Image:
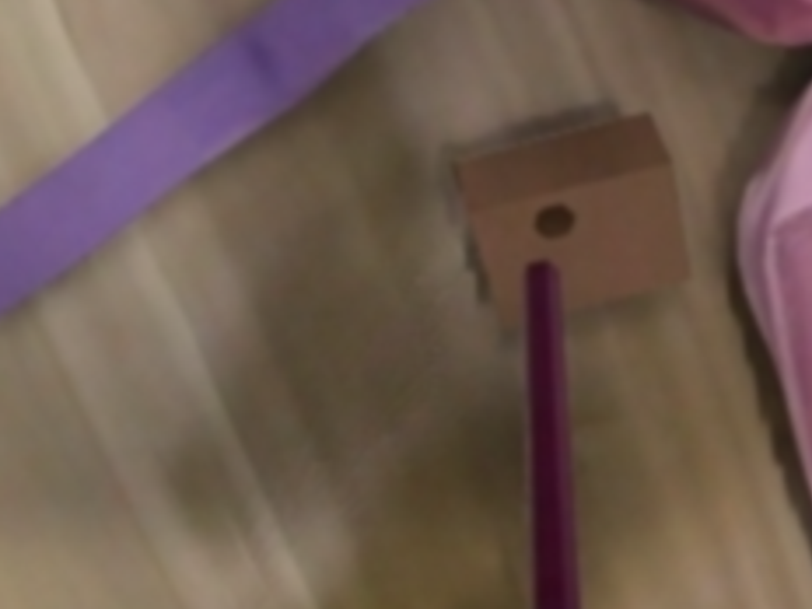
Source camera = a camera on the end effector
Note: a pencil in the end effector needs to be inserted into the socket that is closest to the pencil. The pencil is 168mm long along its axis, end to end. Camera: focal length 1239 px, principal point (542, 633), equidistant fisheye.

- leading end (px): (540, 273)
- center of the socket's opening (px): (554, 221)
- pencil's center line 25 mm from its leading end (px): (543, 342)
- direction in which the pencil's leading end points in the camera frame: [-0.03, -0.77, 0.63]
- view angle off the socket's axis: 37°
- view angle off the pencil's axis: 34°
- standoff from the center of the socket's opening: 24.8 mm
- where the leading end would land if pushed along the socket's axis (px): (523, 208)
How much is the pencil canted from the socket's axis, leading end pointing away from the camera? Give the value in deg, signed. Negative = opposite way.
6
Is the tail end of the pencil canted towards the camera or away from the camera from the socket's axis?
towards
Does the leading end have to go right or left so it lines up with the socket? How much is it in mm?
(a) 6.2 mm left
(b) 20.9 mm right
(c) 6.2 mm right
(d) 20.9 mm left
c
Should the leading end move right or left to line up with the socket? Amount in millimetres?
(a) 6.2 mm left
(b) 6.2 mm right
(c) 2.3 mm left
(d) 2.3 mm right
b
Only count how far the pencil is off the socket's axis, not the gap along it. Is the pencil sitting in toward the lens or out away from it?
in
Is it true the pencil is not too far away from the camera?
Yes
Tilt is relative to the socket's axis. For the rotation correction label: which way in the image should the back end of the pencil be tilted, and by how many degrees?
Right, 7°
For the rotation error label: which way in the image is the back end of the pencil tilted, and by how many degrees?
Left, 7°
